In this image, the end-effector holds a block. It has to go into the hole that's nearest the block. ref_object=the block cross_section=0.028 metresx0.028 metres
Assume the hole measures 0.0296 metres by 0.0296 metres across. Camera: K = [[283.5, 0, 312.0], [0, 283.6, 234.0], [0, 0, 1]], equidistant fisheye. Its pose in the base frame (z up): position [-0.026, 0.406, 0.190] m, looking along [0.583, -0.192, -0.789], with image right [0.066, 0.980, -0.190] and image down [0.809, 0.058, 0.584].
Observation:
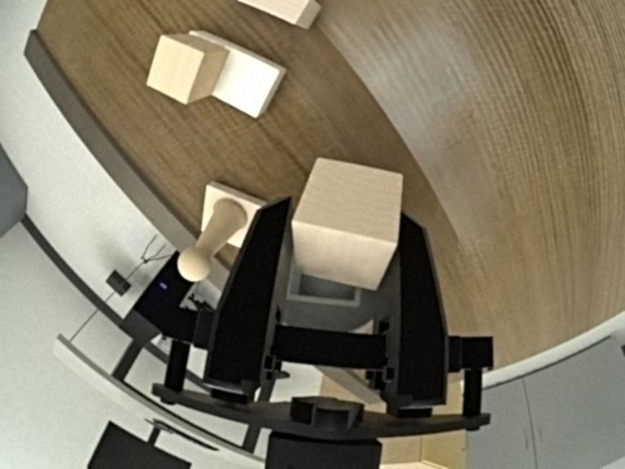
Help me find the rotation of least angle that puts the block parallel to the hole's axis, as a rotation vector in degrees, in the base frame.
[4, 11, 6]

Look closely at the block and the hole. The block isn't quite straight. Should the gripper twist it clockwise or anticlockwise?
anticlockwise

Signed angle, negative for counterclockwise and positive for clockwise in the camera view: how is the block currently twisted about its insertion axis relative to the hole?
6°

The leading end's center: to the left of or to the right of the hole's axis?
Right

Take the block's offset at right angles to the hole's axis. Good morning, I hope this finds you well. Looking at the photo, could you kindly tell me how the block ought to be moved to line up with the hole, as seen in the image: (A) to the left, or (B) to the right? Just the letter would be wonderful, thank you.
A

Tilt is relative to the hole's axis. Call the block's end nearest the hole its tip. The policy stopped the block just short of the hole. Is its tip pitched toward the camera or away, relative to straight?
Its tip is pitched toward the camera.

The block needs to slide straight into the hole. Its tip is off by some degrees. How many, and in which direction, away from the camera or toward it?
8 degrees, toward the camera.

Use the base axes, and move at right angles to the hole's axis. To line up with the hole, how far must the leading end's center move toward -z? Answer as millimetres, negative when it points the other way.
2.0

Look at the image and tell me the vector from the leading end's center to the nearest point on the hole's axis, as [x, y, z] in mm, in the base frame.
[-1.1, -10.2, -2.0]

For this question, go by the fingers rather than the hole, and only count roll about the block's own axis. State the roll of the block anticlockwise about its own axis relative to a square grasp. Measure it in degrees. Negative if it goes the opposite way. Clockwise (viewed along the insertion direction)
-9

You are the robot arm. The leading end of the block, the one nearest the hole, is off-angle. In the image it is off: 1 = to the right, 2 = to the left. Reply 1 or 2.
2

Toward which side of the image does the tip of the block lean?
Left

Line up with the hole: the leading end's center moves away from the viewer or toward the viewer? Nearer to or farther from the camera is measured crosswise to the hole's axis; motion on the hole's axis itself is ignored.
Away

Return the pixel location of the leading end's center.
[344, 248]

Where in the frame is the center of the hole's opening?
[325, 266]

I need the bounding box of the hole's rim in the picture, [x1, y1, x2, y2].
[289, 235, 360, 300]

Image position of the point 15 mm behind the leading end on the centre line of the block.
[348, 222]

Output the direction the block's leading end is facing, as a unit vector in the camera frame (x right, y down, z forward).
[0.00, 0.58, 0.81]

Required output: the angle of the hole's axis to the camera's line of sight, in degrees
20
